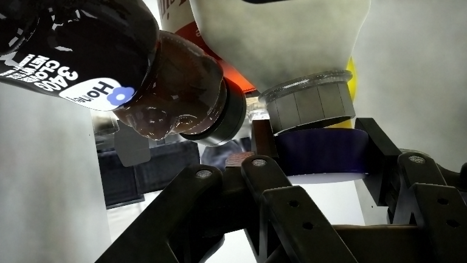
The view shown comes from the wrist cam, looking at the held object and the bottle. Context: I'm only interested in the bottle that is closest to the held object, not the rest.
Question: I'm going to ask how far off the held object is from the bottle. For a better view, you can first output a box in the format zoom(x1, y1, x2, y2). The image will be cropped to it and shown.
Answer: zoom(210, 40, 370, 200)
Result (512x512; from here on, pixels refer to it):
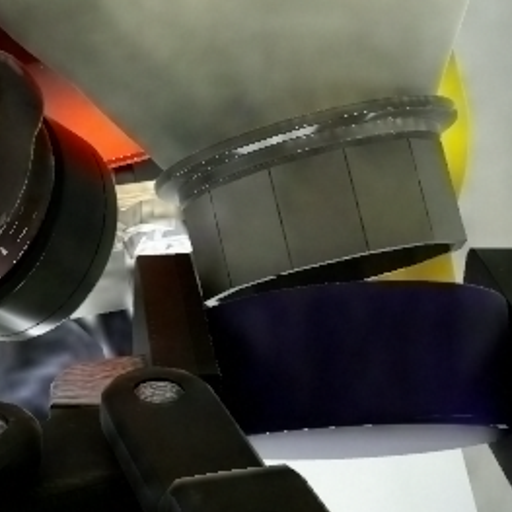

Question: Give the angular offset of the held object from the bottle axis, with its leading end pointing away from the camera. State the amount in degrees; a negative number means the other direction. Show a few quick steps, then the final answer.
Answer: If it were straight, the held object would be seen about 86° from end-on
It's seen about 78° from end-on
Its back end leans 86 - 78 = 8° closer to the camera, so its leading end points farther from the camera
So: +8

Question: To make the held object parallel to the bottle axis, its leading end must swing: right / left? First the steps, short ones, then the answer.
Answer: Leading end at (341, 314)
10 mm back along its center line: (346, 390)
If it were straight, that would be at (359, 390)
The difference has a component of 12.8 px left
At about 7.93 px/mm, that's 12.8 / 7.93 = 1.6 mm
Its back end leans asin(1.6 / 10) = 9° that way, so its leading end points right
So: left

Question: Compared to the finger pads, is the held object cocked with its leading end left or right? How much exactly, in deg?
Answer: 0°

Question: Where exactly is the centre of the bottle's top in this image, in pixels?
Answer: (333, 276)

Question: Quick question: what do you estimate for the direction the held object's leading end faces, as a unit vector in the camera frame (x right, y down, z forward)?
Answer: [-0.02, -0.97, 0.24]

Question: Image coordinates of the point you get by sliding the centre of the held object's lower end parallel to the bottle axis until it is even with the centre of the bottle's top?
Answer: (331, 274)

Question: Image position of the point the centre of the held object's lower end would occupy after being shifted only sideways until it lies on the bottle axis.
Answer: (342, 315)
